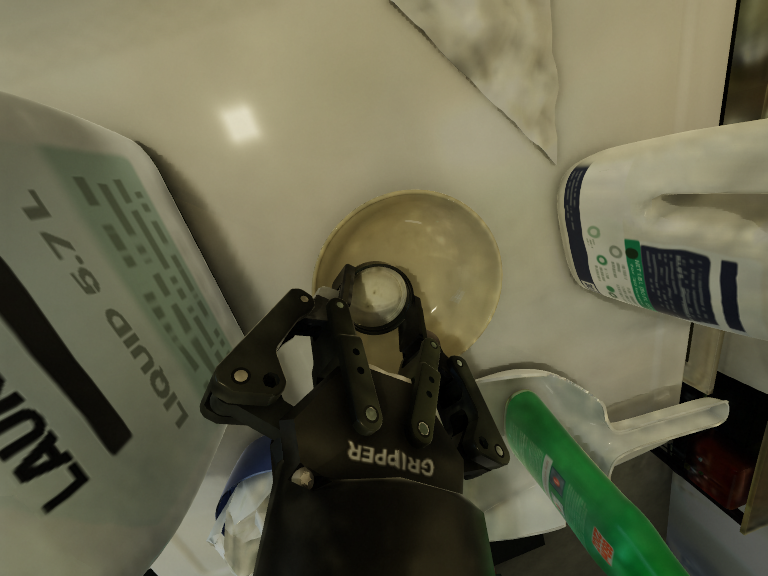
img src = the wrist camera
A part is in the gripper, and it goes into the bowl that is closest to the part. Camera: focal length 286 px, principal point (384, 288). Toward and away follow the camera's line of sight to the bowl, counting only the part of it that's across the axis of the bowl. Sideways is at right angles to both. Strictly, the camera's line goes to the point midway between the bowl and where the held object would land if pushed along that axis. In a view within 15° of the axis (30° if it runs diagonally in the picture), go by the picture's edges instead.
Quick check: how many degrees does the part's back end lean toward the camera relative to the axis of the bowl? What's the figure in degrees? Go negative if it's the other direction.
0.8

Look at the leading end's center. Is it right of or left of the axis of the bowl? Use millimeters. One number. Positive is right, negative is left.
-24.4

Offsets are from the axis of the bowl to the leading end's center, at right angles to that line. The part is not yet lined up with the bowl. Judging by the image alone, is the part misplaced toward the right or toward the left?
Toward the left

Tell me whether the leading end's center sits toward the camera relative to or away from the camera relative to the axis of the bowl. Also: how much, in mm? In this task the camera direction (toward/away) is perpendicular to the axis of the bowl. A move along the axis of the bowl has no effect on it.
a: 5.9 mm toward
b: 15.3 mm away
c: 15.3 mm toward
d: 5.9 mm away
c

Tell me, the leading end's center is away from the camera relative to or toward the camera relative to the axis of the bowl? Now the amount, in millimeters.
15.3 mm toward

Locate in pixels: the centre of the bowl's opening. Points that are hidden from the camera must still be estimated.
(411, 292)

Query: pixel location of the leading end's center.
(374, 295)

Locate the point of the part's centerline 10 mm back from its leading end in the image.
(377, 299)

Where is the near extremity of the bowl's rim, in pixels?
(364, 207)

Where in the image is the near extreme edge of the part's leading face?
(355, 265)

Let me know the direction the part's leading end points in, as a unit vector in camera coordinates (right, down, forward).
[-0.24, -0.26, 0.94]

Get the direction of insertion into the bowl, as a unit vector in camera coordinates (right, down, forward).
[-0.17, -0.32, 0.93]

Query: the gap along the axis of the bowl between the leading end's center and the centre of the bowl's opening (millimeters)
5.0

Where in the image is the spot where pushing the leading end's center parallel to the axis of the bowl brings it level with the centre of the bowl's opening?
(373, 292)
